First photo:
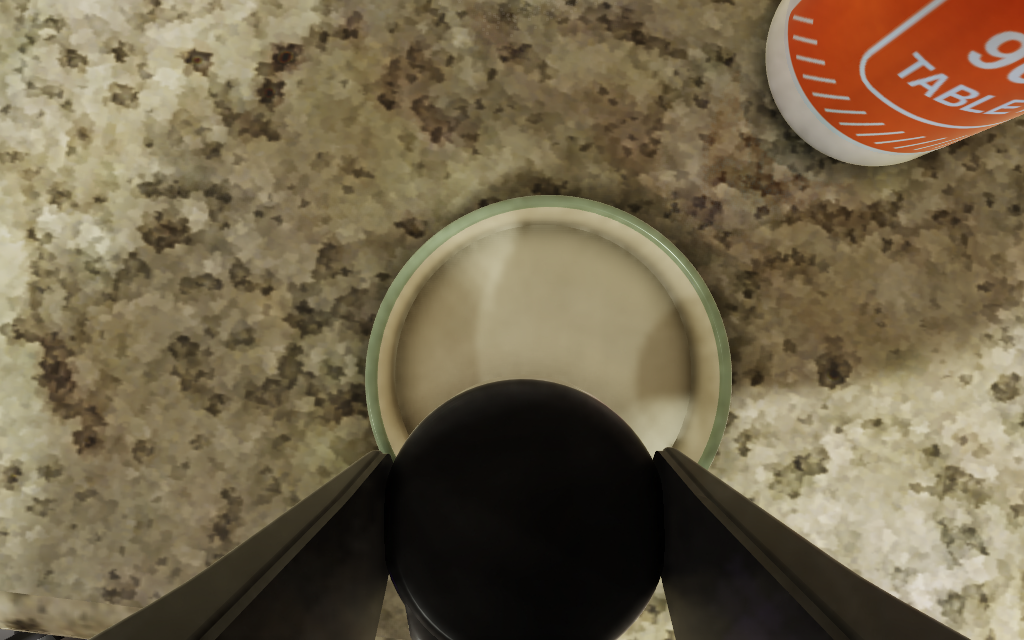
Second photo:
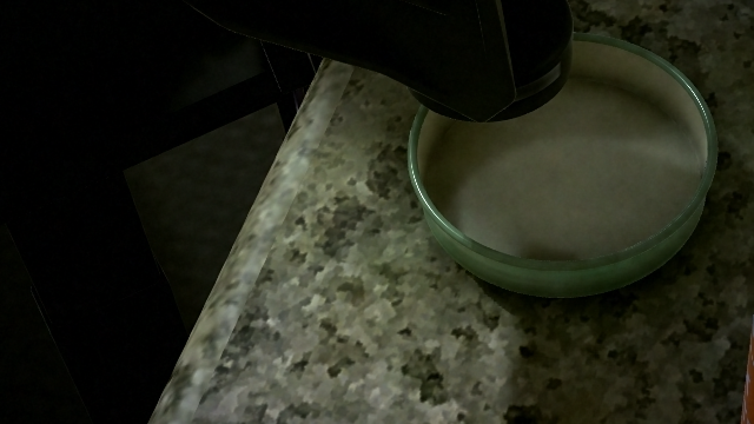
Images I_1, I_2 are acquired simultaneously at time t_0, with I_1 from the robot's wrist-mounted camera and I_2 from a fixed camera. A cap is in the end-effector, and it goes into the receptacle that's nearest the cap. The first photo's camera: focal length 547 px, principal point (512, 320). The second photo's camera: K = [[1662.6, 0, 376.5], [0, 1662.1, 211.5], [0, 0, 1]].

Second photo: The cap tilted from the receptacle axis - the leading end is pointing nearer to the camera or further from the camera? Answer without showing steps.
Nearer

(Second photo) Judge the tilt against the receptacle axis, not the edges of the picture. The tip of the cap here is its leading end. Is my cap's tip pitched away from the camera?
No.

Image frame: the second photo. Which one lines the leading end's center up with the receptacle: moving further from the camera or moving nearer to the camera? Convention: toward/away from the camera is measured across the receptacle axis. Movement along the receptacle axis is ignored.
Nearer

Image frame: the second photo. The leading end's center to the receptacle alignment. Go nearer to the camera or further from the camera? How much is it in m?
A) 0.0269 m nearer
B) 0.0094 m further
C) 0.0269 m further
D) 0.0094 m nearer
D

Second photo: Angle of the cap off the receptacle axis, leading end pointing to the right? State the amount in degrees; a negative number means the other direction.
-1

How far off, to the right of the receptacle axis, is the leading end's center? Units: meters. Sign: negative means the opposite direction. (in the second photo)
-0.0163

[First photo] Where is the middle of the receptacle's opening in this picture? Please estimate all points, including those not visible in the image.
(550, 378)

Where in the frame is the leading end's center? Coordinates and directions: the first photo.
(524, 498)

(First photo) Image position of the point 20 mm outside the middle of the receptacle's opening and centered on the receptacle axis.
(561, 388)

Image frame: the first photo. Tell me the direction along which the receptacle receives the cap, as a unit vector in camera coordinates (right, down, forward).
[-0.02, 0.02, 1.00]

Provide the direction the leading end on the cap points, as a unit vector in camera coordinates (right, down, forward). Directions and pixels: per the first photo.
[0.04, 0.03, 1.00]

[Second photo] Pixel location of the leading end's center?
(486, 62)

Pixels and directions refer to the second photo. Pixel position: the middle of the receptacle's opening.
(560, 142)

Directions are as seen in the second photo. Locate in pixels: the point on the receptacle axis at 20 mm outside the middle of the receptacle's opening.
(558, 86)

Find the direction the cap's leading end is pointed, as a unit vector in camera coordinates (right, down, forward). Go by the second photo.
[0.09, 0.66, 0.75]

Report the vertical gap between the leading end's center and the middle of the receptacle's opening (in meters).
0.0196 m

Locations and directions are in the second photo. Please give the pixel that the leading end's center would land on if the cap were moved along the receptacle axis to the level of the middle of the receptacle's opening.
(491, 117)

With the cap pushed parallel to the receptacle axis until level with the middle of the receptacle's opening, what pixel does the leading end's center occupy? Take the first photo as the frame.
(519, 468)

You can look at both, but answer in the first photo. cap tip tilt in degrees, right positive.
4

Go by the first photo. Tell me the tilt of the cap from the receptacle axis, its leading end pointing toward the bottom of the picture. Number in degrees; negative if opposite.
0

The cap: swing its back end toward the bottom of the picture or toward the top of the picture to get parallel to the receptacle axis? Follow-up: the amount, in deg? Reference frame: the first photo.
0°
